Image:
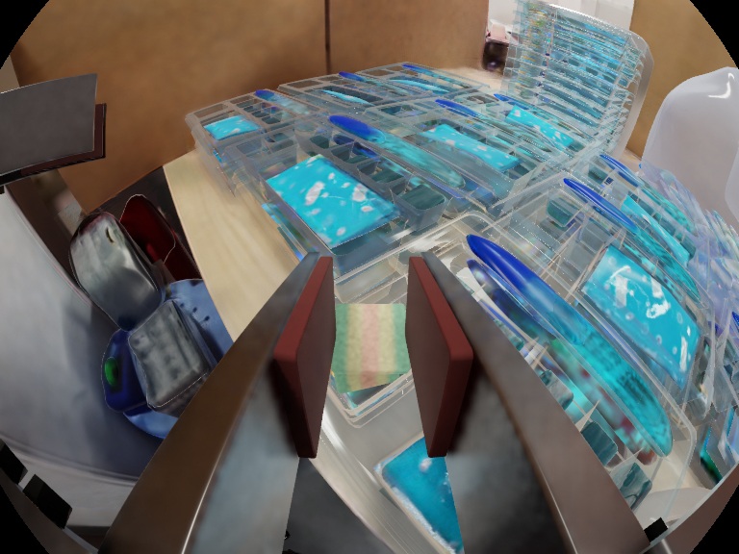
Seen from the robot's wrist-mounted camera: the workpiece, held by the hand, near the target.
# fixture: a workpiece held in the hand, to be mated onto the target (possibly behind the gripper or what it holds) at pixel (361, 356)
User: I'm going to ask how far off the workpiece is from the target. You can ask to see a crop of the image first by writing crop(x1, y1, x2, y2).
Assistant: crop(260, 260, 430, 430)
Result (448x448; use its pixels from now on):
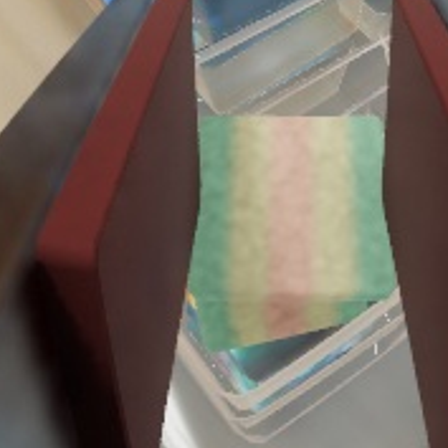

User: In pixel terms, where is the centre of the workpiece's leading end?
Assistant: [291, 210]

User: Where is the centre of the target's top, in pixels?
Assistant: [267, 253]

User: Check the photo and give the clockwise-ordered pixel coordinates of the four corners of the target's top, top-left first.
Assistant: [172, 197], [324, 165], [371, 311], [204, 350]

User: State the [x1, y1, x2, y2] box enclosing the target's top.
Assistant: [172, 165, 371, 350]

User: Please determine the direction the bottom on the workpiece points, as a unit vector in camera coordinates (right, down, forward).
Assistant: [-0.01, 0.63, 0.77]

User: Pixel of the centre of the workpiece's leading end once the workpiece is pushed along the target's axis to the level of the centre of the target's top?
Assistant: [290, 267]

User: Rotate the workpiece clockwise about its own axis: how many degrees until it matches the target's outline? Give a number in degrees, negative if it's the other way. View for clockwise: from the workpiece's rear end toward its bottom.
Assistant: -14

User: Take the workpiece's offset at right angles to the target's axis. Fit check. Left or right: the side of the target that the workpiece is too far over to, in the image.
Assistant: Right

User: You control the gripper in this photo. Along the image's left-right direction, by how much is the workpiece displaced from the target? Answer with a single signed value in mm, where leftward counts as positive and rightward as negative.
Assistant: -3 mm

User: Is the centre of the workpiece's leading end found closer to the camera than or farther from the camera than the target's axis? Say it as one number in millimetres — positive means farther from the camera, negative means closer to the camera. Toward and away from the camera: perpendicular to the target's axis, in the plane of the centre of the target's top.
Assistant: -2

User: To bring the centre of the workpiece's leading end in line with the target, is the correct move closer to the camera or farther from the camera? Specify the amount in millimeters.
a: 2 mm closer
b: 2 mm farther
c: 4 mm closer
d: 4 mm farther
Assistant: b
